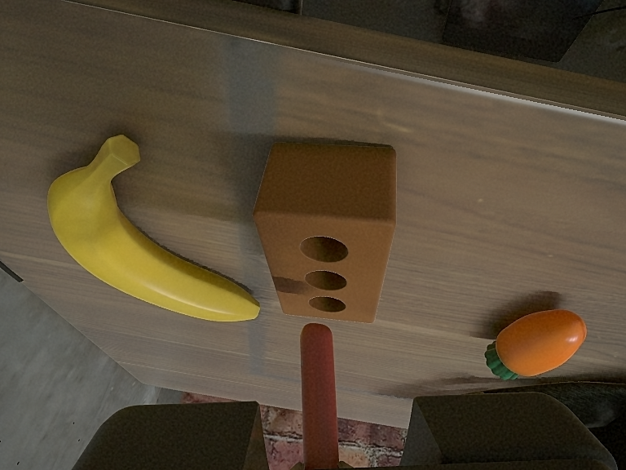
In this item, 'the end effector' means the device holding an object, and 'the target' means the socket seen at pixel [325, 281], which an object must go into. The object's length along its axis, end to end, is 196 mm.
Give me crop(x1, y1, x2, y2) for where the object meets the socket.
crop(210, 230, 450, 470)
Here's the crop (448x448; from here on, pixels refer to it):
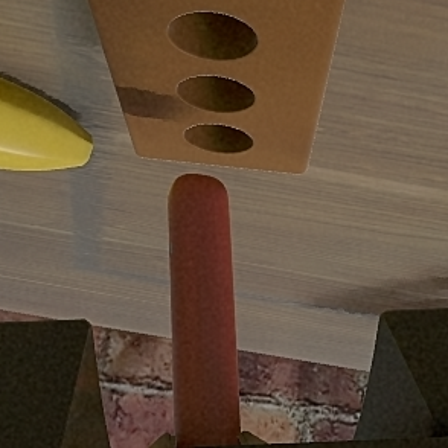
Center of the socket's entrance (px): [215, 95]
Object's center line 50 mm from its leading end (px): [188, 403]
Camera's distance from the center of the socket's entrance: 17.8 cm
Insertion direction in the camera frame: [0.13, -0.82, 0.56]
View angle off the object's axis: 64.5°
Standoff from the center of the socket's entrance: 19 mm
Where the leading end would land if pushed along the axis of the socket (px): [206, 111]

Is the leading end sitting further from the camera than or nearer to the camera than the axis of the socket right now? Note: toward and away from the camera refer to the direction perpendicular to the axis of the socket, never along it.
Further

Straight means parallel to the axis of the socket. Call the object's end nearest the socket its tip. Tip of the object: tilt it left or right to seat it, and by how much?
Right by 4.9°

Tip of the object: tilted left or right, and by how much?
Left by 4.9°

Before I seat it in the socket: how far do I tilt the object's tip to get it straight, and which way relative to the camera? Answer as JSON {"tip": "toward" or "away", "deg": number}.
{"tip": "toward", "deg": 5.2}

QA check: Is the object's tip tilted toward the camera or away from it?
The tip is tilted 5.2° away from the camera.
